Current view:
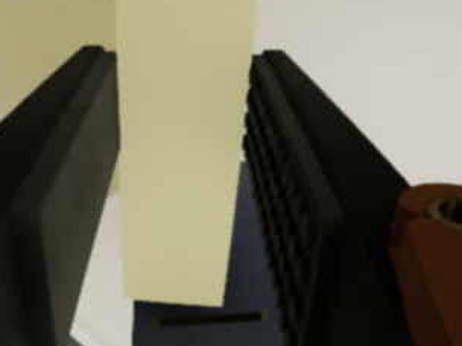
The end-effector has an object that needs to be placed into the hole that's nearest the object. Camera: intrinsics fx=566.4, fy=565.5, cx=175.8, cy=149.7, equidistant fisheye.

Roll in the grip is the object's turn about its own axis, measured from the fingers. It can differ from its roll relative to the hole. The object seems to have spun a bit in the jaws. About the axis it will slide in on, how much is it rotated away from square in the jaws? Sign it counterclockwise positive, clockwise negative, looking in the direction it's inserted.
-3.3°
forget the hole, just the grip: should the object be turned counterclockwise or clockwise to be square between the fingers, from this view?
counterclockwise
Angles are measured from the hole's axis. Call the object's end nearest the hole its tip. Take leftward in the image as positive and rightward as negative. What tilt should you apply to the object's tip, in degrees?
-5.2°
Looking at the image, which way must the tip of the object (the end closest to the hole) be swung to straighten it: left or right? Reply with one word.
right
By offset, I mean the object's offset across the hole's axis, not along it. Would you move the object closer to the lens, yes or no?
Yes
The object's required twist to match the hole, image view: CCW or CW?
CCW
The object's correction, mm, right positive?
9.2 mm
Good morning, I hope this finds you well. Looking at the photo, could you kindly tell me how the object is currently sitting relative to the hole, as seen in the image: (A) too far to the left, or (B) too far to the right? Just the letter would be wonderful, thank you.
A
